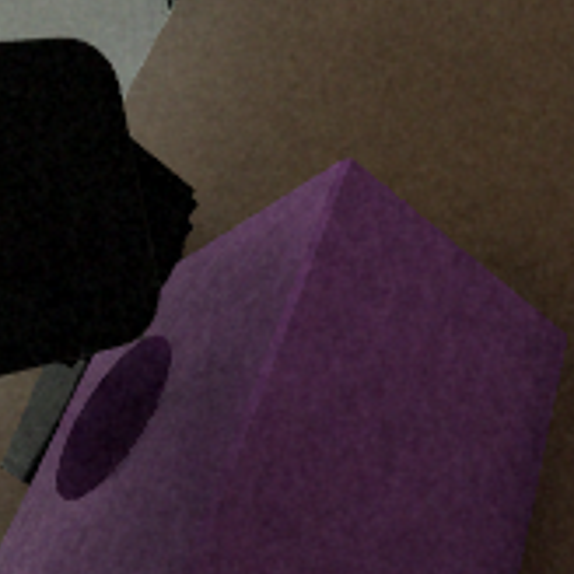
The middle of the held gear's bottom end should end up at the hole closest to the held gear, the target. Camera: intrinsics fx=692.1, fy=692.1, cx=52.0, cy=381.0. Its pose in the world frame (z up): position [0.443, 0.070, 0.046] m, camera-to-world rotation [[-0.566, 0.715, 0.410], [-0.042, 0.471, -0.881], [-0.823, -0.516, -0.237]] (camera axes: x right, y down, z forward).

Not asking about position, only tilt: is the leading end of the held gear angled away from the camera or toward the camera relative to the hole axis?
away

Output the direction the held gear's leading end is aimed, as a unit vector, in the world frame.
[0.04, -0.07, -1.00]

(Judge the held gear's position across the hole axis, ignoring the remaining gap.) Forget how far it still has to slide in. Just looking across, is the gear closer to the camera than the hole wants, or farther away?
closer

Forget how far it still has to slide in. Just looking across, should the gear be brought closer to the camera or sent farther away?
farther away

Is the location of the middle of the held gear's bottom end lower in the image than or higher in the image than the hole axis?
higher

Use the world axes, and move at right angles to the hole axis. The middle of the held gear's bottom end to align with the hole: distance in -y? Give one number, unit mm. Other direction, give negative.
7.1

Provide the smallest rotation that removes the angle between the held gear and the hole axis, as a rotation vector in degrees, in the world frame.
[4, 2, 0]
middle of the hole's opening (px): (110, 415)
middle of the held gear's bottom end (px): (128, 281)
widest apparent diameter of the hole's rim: 190 px
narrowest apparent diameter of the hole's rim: 64 px
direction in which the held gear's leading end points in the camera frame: [0.80, 0.51, 0.32]
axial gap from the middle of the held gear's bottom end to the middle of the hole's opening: 10.2 mm
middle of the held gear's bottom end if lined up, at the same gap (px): (37, 369)
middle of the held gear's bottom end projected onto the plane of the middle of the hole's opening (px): (211, 338)
